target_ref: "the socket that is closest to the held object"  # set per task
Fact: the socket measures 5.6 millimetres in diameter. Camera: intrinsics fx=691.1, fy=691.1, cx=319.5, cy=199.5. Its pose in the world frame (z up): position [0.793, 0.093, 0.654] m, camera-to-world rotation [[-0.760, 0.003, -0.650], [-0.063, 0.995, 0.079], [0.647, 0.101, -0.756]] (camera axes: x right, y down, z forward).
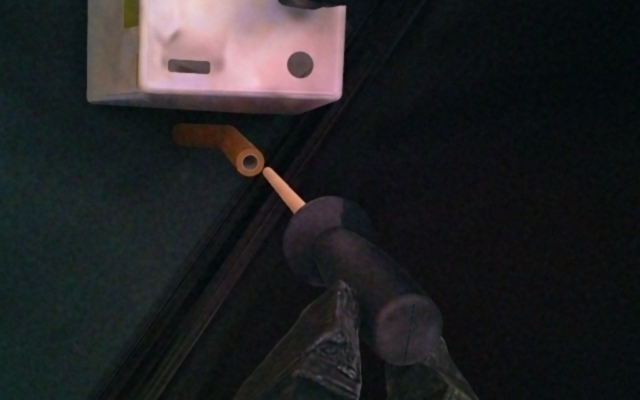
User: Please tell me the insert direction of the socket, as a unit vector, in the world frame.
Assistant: [-0.38, -0.17, -0.91]
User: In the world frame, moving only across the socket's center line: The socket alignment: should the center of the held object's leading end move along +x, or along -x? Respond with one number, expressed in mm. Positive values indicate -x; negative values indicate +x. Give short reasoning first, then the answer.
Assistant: Move right ≈ -4.1 mm, along [-0.91, -0.12, 0.41]
Move down in the image ≈ -1.4 mm, along [-0.17, 0.98, -0.11]
x: -4.1 × -0.91 + -1.4 × -0.17 = 4.0 mm
Final answer: -4.0
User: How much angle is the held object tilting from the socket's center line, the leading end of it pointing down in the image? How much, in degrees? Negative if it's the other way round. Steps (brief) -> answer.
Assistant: Leading end at (267, 171)
50 mm back along its center line: (301, 209)
If it were straight, that would be at (303, 208)
The difference has a component of 0.8 px down in the image
At about 3.27 px/mm, that's 0.8 / 3.27 = 0.2 mm
Its rear end leans asin(0.2 / 50) = 0° that way
Final answer: 0
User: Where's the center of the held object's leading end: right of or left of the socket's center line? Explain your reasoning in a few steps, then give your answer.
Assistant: Leading end at (267, 171), socket at (250, 162)
Gap along the axis ≈ 10.5 mm
Pushed straight in, it lands at (261, 165)
Its miss has a component of 10.9 px right
Scale that way ≈ 2.64 px/mm
Offset = 10.9 / 2.64 = 4.1 mm
Final answer: right
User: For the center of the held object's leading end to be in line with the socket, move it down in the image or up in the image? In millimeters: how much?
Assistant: up, 1.4 mm
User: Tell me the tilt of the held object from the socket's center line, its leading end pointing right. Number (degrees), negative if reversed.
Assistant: +1
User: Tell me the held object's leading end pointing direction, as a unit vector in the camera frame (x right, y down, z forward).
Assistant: [-0.27, -0.26, 0.93]
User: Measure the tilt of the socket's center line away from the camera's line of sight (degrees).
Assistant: 16°
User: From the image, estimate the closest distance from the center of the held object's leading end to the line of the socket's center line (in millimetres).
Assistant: 4.3 mm
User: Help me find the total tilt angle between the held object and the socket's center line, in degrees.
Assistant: 1°
